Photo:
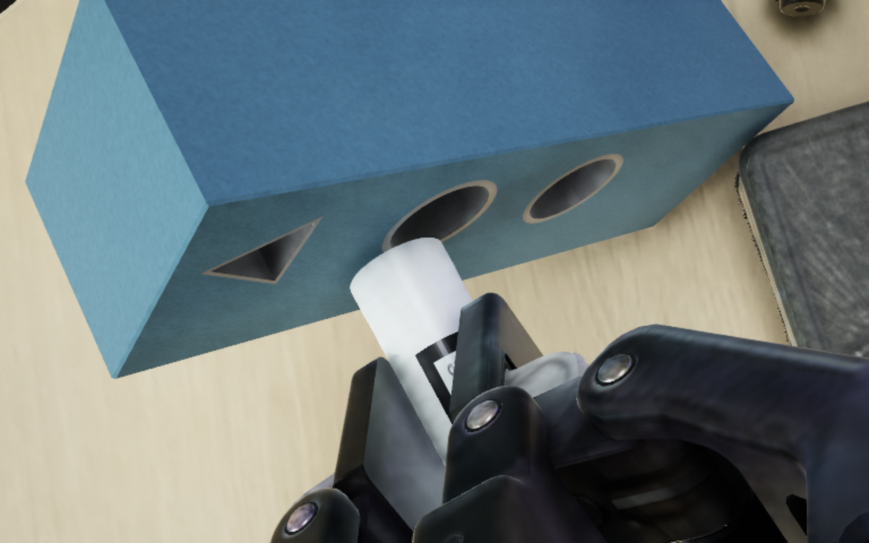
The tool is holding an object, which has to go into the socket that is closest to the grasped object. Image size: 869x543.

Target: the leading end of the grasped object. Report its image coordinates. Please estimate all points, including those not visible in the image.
(395, 264)
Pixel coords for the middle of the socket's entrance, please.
(440, 219)
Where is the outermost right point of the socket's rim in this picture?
(488, 191)
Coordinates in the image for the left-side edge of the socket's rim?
(391, 247)
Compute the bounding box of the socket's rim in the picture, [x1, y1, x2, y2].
[390, 185, 488, 251]
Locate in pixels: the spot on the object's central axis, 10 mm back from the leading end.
(421, 312)
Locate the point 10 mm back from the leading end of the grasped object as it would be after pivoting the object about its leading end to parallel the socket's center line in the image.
(421, 312)
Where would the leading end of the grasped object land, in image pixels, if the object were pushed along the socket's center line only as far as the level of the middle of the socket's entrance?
(389, 254)
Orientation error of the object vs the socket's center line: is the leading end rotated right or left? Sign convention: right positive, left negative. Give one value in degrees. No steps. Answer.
1
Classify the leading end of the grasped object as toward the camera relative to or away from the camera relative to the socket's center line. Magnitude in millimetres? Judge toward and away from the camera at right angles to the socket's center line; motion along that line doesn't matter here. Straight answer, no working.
away, 2 mm
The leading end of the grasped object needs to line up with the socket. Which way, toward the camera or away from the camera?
toward
